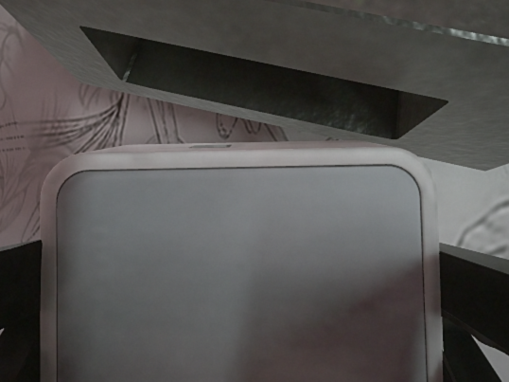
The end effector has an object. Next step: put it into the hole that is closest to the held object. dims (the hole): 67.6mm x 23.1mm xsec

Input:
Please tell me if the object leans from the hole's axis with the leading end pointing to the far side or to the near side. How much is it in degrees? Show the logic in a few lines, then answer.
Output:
If it were straight, the object would be seen about 75° from end-on
It's seen about 94° from end-on
Its back end leans 94 - 75 = 19° to the far side, so its leading end points to the near side
So: 19° to the near side

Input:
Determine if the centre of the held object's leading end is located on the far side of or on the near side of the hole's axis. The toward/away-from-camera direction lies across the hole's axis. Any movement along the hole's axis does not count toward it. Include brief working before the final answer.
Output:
Leading end at [239, 145], hole at [254, 89]
Gap along the axis ≈ 12.0 mm
Pushed straight in, it lands at [252, 92]
Its miss has a component of 3.1 px to the far side
Scale that way ≈ 2.01 px/mm
Offset = 3.1 / 2.01 = 1.5 mm
So: Far side

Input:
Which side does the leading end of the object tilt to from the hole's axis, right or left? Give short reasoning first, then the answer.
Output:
Leading end at [239, 145]
30 mm back along its center line: [242, 299]
If it were straight, that would be at [196, 315]
The difference has a component of 43.7 px right
At about 5.52 px/mm, that's 43.7 / 5.52 = 7.9 mm
Its back end leans asin(7.9 / 30) = 15° that way, so its leading end points left
So: Left
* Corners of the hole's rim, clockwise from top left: [77, 25], [450, 100], [396, 141], [121, 81]
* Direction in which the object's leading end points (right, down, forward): [-0.02, -1.00, 0.04]
